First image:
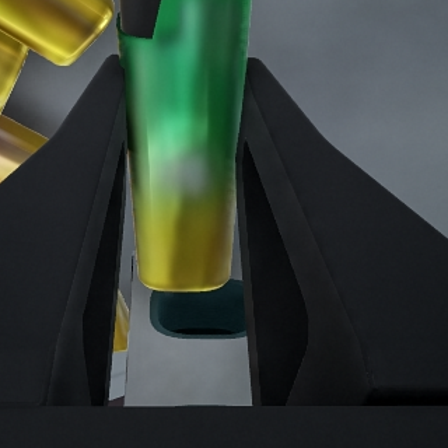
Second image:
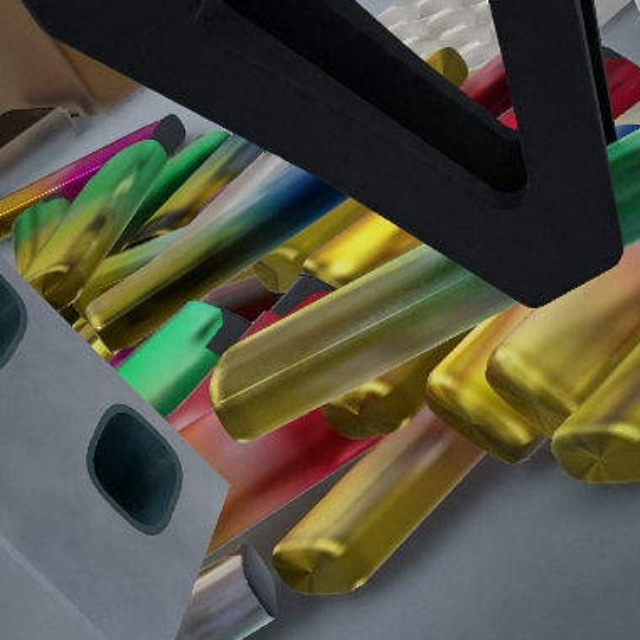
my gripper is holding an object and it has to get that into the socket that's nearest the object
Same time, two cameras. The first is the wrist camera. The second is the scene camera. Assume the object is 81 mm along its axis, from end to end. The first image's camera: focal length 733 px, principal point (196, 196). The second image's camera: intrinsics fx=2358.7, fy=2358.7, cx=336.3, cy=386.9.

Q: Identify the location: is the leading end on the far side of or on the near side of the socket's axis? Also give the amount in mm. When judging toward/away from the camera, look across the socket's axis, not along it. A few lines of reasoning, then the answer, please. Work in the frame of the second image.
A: The second image: leading end at (228, 400), socket at (136, 467)
The first image: leading end at (184, 275), socket at (206, 308)
Let g be the gap along the axis, d the offset away from the second image's camera, and s the offset downward in the second image
s ≈ 1.2 mm
In the second image it looks 15.9 mm out along the axis: 0.91 g + 0.42 d = 15.9
In the first image it looks -6.0 mm across the axis (right is positive): -1.0 d + 0.09 s = -6.0
Solving: g = 14.7 mm, d = 6.1 mm
Answer: far side, 6.1 mm
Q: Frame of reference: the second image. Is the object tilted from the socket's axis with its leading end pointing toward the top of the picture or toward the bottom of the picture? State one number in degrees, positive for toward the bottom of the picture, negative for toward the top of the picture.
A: -12
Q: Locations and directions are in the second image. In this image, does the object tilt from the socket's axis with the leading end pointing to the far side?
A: no
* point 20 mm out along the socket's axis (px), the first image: (210, 277)
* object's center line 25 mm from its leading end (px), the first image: (184, 205)
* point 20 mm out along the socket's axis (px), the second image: (237, 381)
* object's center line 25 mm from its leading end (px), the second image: (382, 319)
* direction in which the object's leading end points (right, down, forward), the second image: [-0.85, 0.44, 0.27]
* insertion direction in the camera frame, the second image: [-0.72, 0.60, 0.34]
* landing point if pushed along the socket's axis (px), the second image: (155, 462)
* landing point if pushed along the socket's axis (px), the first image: (183, 298)
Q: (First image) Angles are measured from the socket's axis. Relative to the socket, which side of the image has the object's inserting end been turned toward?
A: Right
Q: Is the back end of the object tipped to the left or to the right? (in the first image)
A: left
